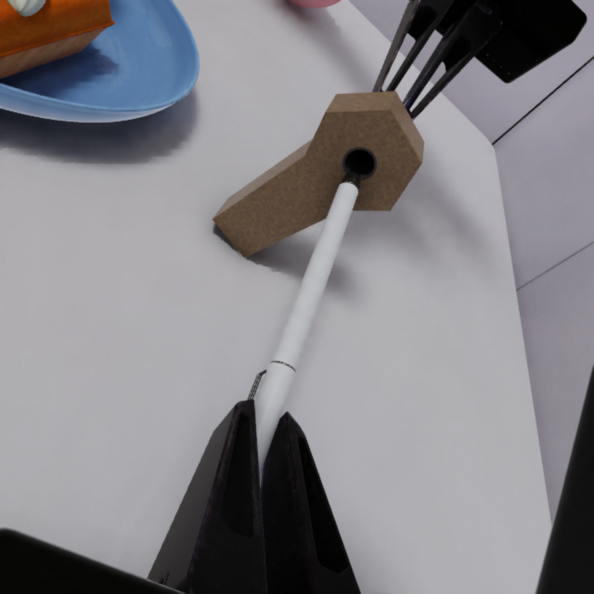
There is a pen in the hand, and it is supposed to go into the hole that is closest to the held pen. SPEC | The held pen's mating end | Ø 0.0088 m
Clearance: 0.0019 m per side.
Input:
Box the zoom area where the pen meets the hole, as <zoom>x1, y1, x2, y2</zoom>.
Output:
<zoom>300, 120, 410, 230</zoom>
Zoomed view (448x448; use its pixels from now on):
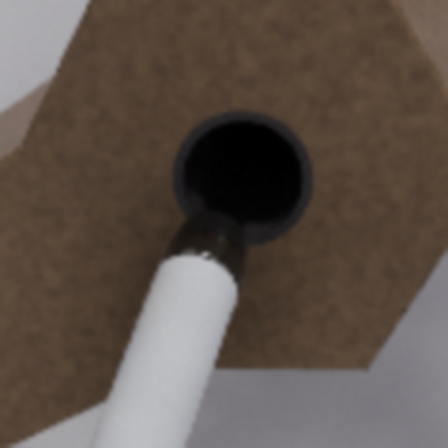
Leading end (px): (219, 223)
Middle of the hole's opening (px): (242, 179)
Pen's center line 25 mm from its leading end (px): (153, 402)
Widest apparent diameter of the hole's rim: 121 px
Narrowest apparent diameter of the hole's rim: 114 px
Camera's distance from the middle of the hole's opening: 21.4 cm
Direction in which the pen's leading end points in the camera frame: [0.31, -0.82, 0.48]
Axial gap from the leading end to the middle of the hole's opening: 5.0 mm
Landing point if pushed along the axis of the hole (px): (226, 204)
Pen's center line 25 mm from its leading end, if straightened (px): (180, 334)
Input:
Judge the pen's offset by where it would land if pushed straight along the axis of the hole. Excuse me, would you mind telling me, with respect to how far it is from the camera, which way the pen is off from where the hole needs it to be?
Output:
Too far from the camera
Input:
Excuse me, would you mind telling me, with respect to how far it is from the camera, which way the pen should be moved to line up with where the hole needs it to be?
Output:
Nearer the camera
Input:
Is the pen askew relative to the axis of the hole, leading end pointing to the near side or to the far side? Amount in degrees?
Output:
Near side, 21°
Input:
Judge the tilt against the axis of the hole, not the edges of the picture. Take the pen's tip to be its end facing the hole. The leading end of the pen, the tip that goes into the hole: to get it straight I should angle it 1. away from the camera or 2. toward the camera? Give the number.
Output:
1
